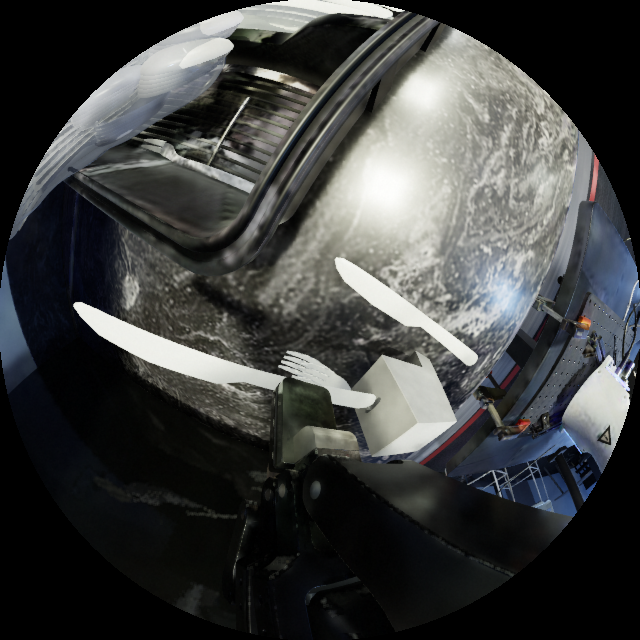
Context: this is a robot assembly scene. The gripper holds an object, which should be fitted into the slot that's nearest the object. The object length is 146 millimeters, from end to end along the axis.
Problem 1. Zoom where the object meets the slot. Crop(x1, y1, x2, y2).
crop(310, 360, 410, 460)
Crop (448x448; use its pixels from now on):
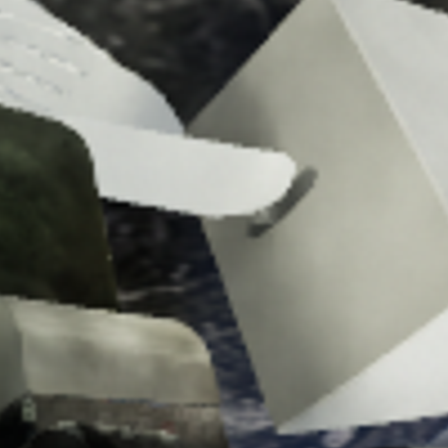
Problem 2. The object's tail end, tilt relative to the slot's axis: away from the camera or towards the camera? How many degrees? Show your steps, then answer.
If it were straight, the object would be seen about 46° from end-on
It's seen about 45° from end-on
Its tail end leans 46 - 45 = 1° towards the camera, so its leading end points away from the camera
Final answer: Towards, 1 degree
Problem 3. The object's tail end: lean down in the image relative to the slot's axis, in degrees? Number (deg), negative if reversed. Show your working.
Leading end at (280,191)
20 mm back along its center line: (150,172)
If it were straight, that would be at (148,173)
The difference has a component of 1.4 px up in the image
At about 9.05 px/mm, that's 1.4 / 9.05 = 0.2 mm
Its tail end leans asin(0.2 / 20) = 1° that way, so its leading end points down in the image
Final answer: -1
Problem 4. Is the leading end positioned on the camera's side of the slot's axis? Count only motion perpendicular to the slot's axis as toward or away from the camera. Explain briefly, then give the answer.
Leading end at (280,191), slot at (281,205)
Gap along the axis ≈ 2.8 mm
Pushed straight in, it lands at (296,193)
Its miss has a component of 12.9 px towards the camera
Scale that way ≈ 5.63 px/mm
Offset = 12.9 / 5.63 = 2.3 mm
Final answer: Yes
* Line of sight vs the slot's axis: 46 degrees
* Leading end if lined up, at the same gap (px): (265,204)
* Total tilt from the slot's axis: 1 degree
